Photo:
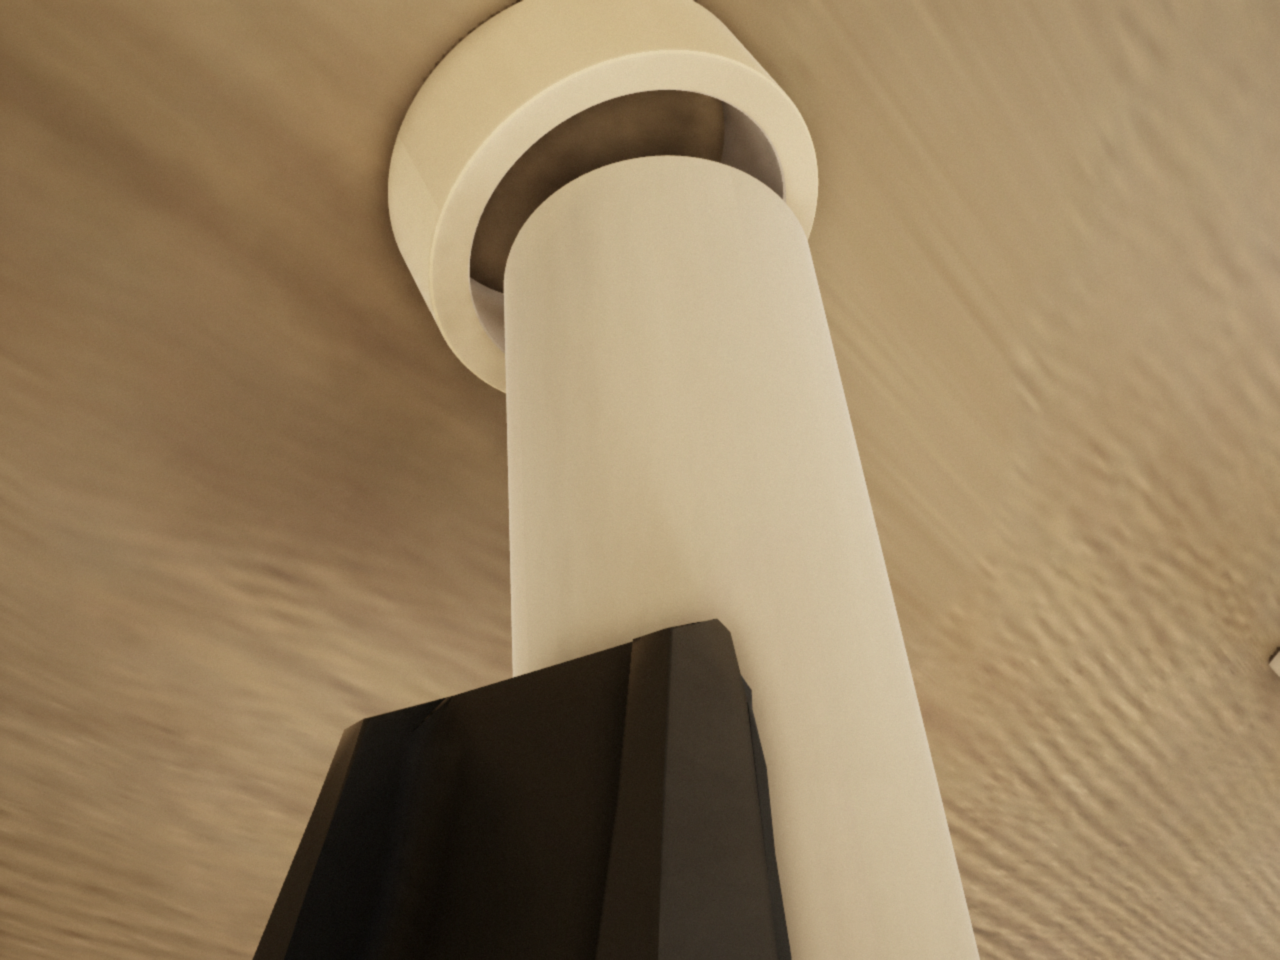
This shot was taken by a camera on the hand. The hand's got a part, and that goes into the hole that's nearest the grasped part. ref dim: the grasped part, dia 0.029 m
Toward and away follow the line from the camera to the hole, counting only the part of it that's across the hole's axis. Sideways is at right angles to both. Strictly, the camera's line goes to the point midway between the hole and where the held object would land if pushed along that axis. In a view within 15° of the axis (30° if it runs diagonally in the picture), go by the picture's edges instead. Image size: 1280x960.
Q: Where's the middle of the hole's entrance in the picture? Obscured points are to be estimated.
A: (631, 245)
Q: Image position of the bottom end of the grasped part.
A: (658, 283)
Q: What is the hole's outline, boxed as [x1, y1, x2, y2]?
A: [470, 92, 783, 377]
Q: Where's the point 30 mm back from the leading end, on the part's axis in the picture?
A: (688, 518)
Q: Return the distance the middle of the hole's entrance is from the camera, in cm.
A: 15.0 cm
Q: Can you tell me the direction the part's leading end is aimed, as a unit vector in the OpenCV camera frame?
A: [-0.07, -0.72, 0.69]
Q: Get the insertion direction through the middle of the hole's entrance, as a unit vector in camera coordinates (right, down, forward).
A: [-0.38, -0.65, 0.65]
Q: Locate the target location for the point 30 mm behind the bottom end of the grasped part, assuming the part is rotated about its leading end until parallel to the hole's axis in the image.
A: (800, 492)
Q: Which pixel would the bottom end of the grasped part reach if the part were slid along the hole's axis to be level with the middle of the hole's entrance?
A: (632, 245)
